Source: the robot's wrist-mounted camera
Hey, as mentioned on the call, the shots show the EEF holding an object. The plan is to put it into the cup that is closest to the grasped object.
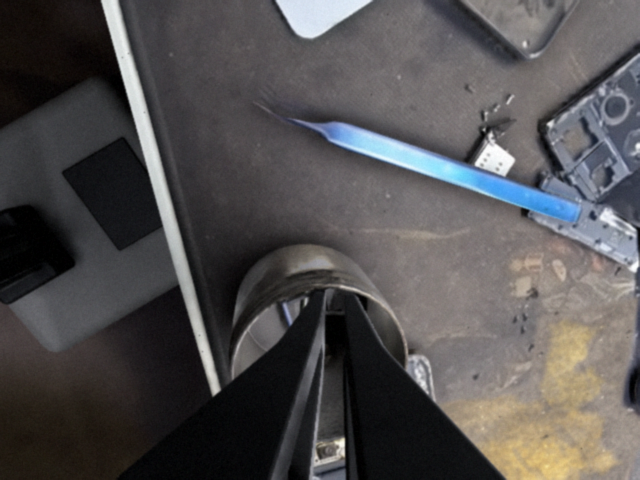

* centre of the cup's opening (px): (321, 368)
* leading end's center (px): (334, 325)
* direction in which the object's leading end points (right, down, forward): [0.02, 0.02, 1.00]
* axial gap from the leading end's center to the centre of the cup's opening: 1.6 mm
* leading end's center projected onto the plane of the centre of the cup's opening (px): (333, 323)
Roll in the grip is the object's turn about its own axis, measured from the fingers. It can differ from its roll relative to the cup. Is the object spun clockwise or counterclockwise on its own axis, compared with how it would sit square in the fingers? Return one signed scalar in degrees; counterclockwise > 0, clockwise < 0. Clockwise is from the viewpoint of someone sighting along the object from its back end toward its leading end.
0
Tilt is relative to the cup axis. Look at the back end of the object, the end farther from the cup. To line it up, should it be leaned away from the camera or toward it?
Away
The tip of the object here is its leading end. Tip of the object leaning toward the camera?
No
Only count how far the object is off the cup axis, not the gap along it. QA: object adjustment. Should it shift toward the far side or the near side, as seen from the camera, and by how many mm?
Far side, 13.4 mm
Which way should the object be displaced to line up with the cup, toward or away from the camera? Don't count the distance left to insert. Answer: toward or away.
away
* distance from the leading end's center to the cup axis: 15.7 mm
